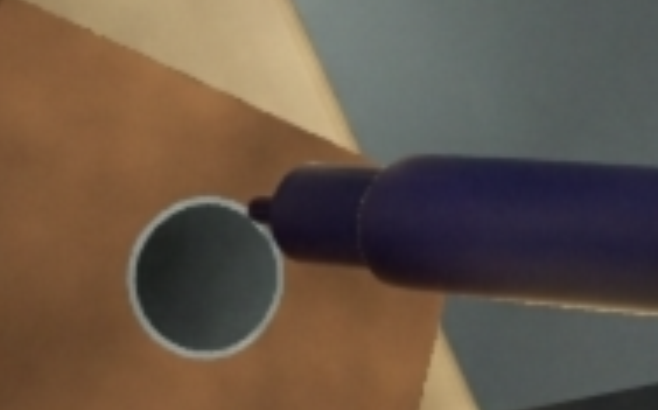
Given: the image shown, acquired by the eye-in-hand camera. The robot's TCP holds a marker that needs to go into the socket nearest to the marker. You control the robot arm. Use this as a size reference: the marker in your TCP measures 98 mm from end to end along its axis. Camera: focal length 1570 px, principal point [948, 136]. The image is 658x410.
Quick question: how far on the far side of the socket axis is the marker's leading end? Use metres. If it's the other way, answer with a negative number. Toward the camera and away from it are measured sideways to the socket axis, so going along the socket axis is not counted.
-0.001
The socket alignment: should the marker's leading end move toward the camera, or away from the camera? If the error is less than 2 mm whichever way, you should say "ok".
ok
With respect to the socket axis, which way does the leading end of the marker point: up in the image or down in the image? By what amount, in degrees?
Up, 14 degrees
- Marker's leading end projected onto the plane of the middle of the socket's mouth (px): [182, 227]
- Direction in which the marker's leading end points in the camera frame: [-0.90, -0.04, 0.42]
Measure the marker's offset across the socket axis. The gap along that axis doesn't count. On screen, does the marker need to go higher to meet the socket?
No
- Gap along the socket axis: 0.012 m
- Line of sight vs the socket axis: 31 degrees
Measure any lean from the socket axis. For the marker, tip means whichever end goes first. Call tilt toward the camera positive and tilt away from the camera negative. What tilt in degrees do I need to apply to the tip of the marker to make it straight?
-7°
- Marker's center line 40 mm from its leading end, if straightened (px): [539, 133]
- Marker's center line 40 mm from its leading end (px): [599, 238]
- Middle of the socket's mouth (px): [209, 277]
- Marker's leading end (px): [251, 208]
